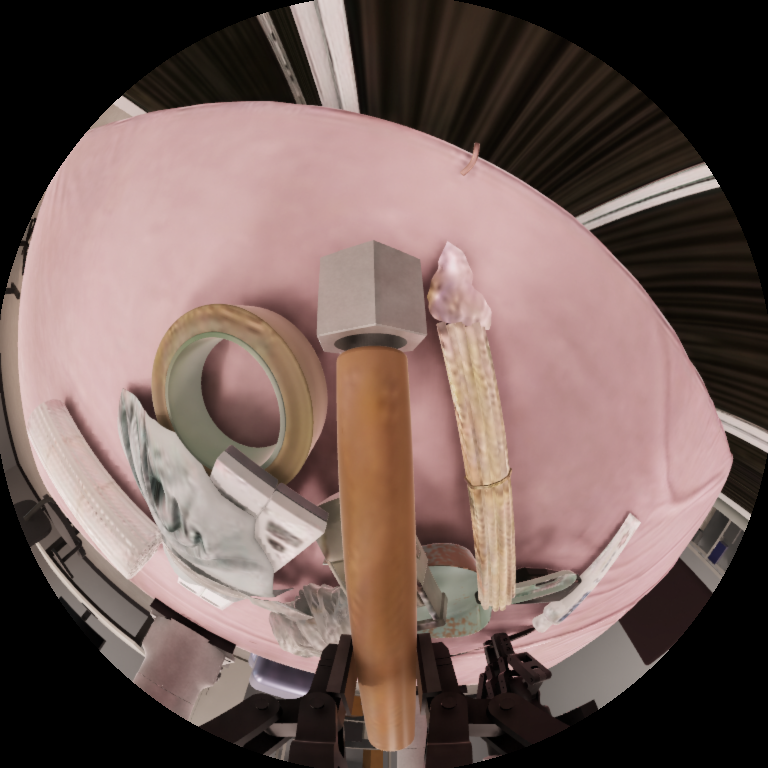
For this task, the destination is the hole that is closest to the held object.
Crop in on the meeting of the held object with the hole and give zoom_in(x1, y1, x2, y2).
zoom_in(230, 290, 560, 620)
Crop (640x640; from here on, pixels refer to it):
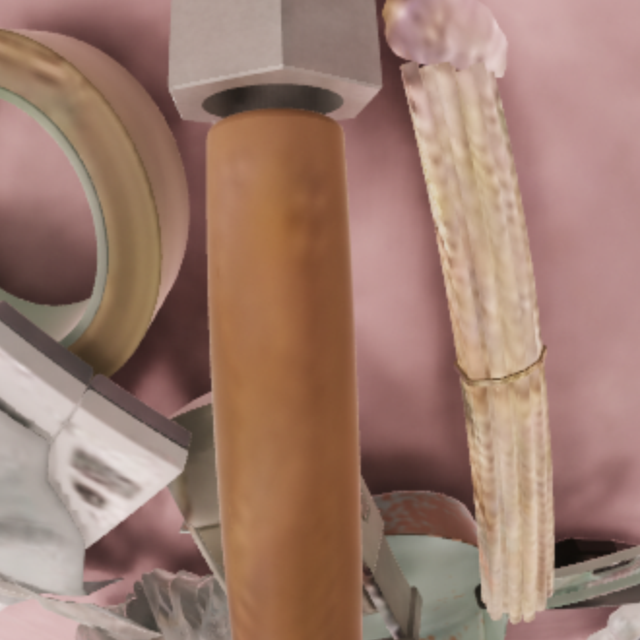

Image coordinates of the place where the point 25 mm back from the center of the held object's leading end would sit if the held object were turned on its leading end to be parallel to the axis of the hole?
(279, 258)

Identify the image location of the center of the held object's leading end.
(275, 129)

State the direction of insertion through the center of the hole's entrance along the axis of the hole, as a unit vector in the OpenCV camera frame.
[-0.04, -0.99, 0.12]

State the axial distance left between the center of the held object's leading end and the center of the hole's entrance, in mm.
4.4 mm

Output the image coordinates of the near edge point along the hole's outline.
(272, 83)

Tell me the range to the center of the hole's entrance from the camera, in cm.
10.1 cm

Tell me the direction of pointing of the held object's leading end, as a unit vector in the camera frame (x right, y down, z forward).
[-0.04, -0.97, 0.22]

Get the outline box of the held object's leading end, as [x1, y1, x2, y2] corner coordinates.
[207, 104, 343, 148]

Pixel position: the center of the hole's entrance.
(272, 105)

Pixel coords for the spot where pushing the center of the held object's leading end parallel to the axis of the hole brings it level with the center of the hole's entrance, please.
(274, 107)

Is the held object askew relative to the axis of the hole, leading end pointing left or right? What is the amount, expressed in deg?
0.0°

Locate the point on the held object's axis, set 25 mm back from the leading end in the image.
(279, 257)

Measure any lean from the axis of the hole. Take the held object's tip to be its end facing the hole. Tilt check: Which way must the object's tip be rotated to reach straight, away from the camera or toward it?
The tip must be rotated 6.0° toward the camera.
